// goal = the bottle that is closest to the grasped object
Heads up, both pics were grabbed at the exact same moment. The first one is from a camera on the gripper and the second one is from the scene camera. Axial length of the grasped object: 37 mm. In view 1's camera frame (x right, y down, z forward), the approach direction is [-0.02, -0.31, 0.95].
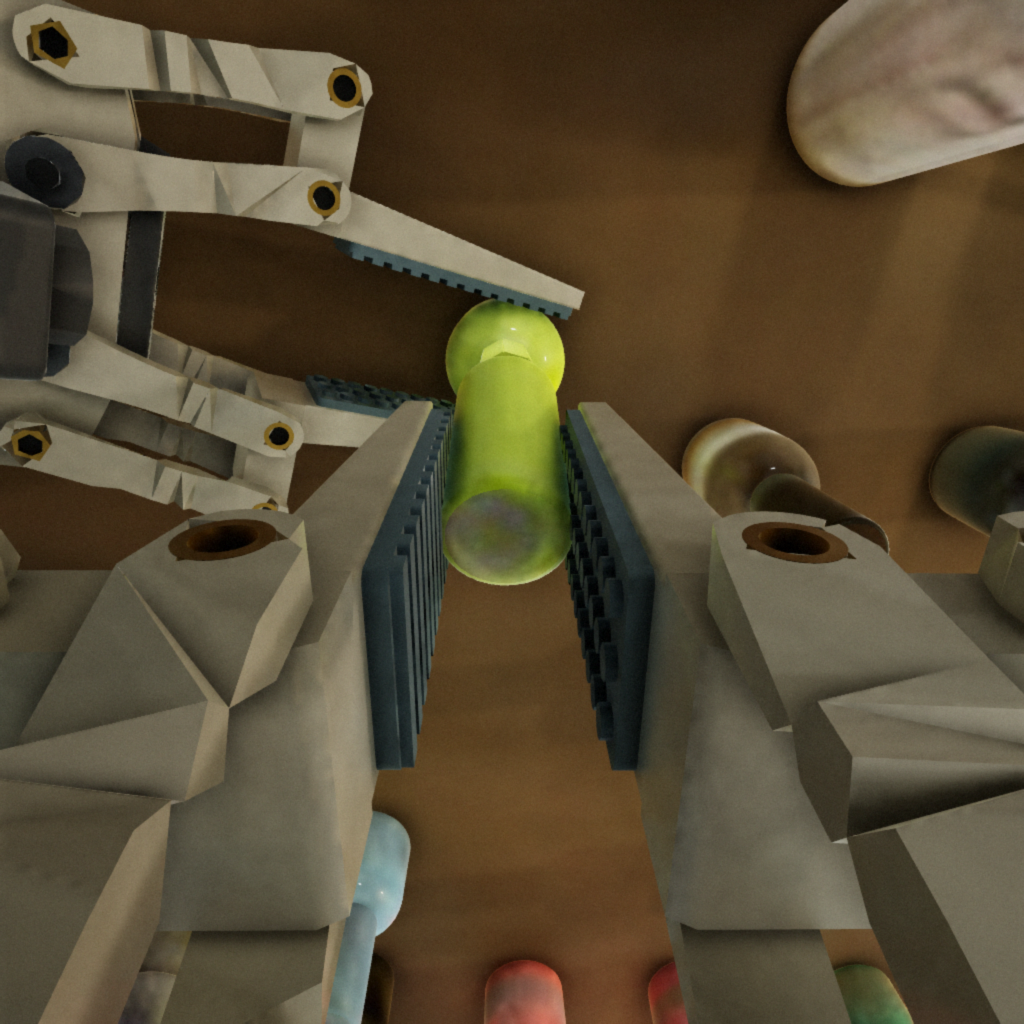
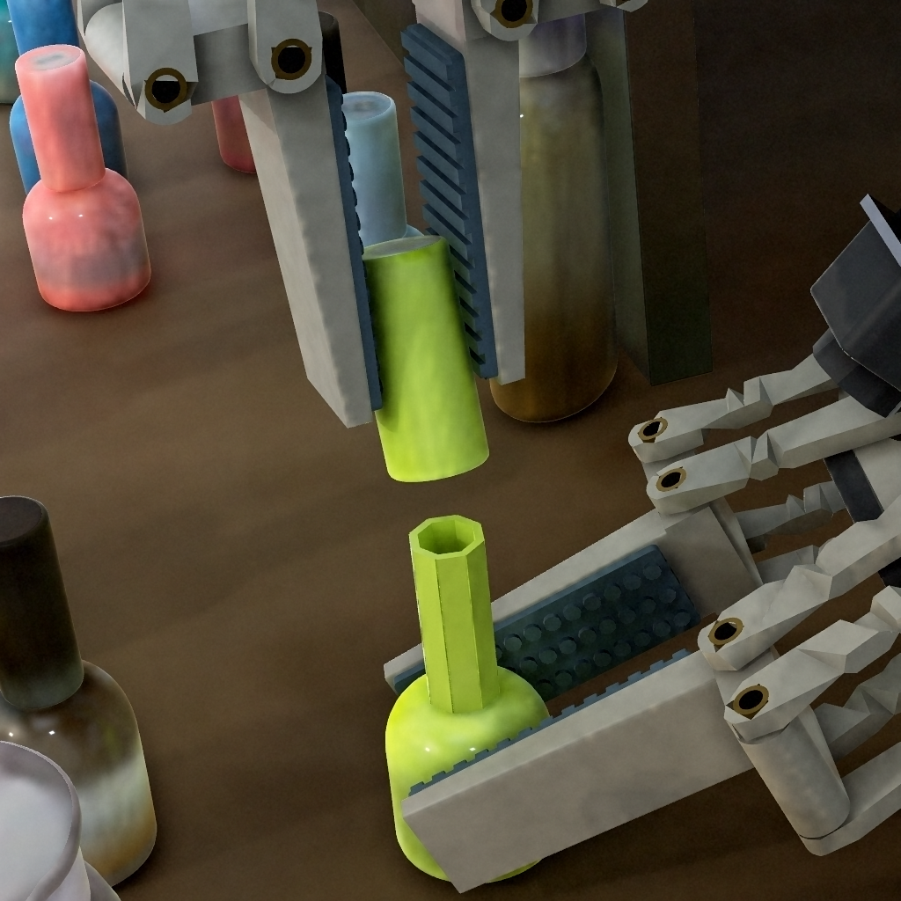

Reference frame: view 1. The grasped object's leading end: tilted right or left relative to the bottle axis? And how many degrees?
1° right

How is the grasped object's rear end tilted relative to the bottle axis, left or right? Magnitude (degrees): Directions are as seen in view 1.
1° left

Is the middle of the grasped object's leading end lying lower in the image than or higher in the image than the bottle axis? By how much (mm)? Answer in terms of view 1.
0.5 mm lower

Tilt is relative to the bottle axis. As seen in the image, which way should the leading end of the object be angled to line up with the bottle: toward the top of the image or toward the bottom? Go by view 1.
bottom

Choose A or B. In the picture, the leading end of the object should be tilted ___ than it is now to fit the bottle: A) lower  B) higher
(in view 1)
A
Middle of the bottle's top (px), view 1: (507, 386)
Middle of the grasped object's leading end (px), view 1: (506, 400)
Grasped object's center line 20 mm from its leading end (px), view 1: (506, 465)
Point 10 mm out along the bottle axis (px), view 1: (508, 394)
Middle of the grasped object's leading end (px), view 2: (439, 466)
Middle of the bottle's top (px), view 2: (446, 536)
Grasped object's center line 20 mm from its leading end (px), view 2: (415, 348)
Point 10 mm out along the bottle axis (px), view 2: (440, 486)
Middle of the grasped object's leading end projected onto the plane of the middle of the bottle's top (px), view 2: (447, 534)
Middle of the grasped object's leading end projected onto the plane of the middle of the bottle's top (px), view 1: (505, 389)
